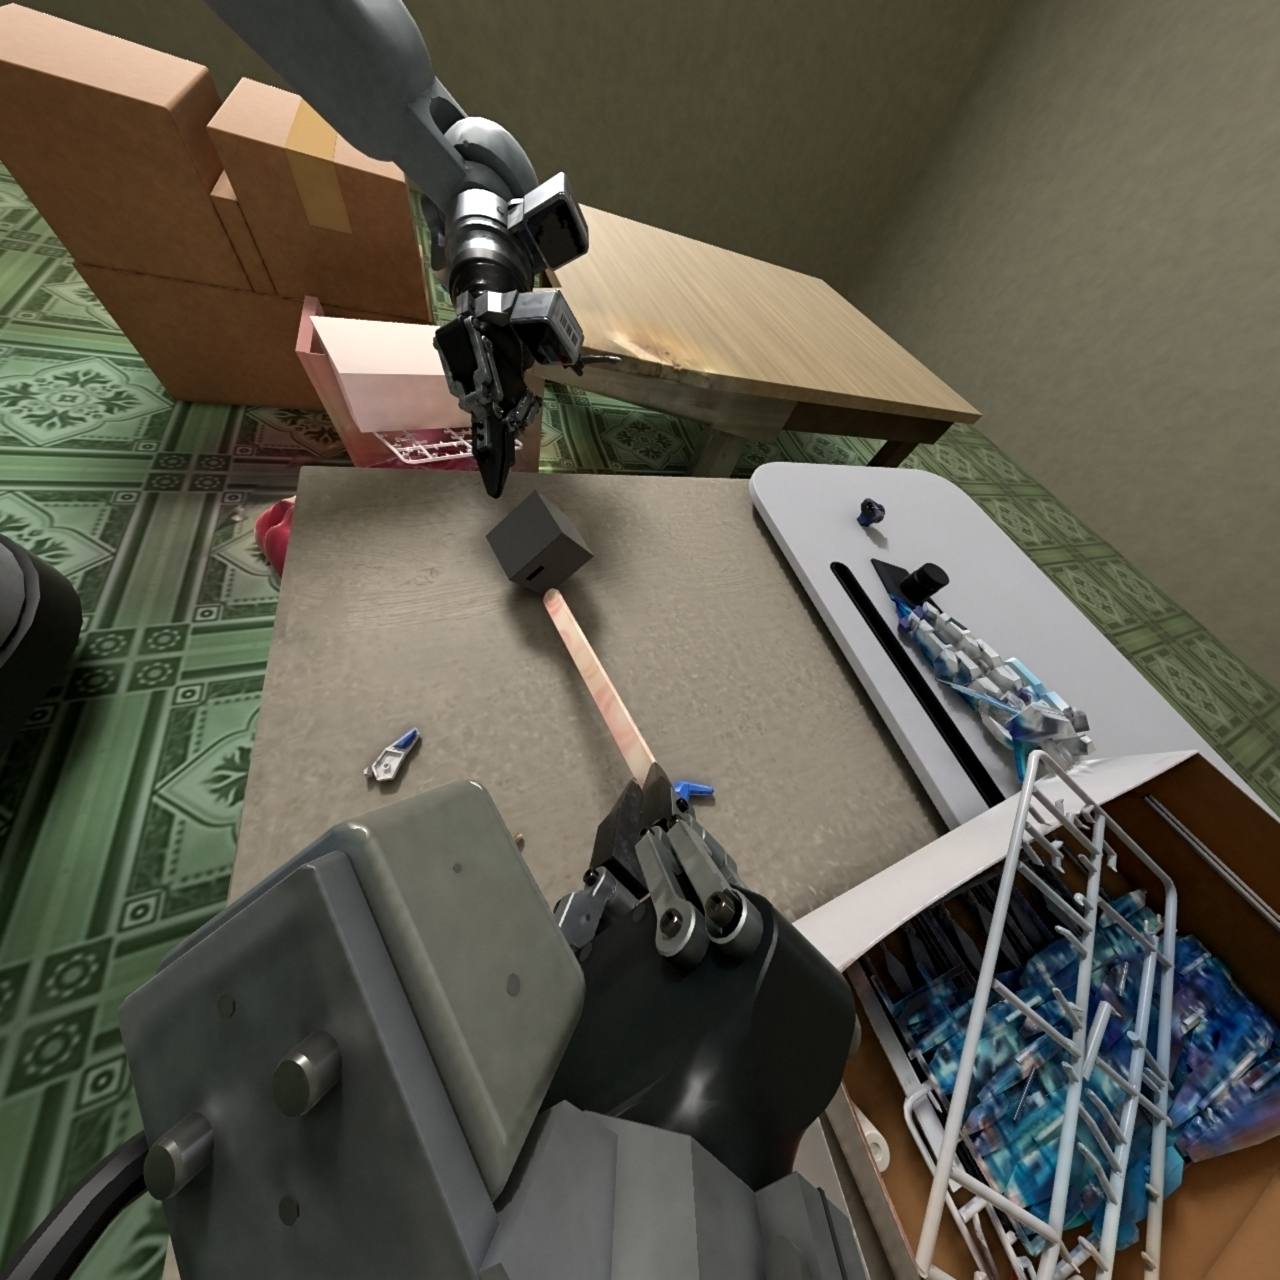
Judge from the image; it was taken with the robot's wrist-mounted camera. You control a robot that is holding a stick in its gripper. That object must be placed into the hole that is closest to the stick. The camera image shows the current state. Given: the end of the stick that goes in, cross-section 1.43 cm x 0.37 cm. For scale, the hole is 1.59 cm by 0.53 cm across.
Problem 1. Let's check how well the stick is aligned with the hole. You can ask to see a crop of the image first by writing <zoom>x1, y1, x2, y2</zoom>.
<zoom>500, 540, 610, 650</zoom>
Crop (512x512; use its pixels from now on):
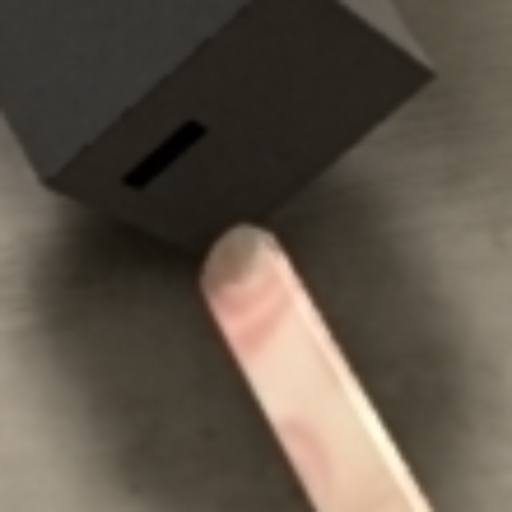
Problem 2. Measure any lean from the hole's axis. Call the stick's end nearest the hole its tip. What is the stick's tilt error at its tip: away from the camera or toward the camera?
The tip is off by 16° away from the camera.
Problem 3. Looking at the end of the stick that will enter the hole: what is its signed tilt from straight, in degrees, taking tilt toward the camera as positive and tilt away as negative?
-16°
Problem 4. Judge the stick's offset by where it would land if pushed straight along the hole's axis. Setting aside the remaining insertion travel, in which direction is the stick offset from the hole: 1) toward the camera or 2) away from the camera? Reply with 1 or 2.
2
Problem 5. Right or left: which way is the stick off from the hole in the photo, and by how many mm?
Right, 1.6 mm
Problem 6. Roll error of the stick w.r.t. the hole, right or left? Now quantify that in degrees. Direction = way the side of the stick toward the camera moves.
Left, 5°
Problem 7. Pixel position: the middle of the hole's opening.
(164, 155)
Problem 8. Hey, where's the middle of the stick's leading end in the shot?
(226, 244)
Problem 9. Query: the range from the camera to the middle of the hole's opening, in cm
29.4 cm
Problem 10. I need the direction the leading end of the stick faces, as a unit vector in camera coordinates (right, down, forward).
[-0.47, -0.68, 0.57]
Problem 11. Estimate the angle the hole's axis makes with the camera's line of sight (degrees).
55°
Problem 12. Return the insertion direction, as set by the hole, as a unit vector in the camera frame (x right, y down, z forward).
[-0.51, -0.79, 0.33]
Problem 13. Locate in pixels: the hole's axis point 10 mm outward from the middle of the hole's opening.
(190, 201)
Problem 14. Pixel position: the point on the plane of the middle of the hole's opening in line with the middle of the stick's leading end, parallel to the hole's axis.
(181, 166)
